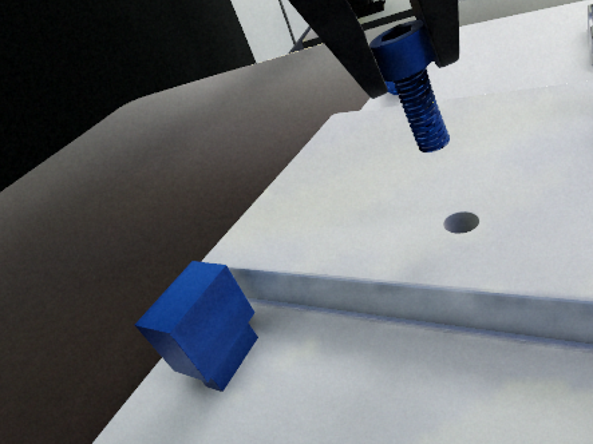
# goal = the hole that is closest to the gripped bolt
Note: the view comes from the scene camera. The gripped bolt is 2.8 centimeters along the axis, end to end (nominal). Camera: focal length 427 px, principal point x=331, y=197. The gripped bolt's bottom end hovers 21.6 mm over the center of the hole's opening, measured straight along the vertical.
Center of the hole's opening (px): x=460, y=222
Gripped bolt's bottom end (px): x=434, y=144
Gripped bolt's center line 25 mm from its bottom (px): x=400, y=47
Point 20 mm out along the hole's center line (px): x=448, y=155
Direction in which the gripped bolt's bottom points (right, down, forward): [0.41, 0.77, 0.49]
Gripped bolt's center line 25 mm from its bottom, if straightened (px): x=413, y=41
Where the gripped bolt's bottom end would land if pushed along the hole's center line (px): x=449, y=215
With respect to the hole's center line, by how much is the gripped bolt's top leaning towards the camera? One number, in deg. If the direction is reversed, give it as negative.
+2
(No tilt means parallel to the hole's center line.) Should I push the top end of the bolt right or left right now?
Right
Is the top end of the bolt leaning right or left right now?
Left
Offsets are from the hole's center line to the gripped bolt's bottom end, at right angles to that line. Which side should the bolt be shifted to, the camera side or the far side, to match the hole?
The camera side, 3.6 mm.
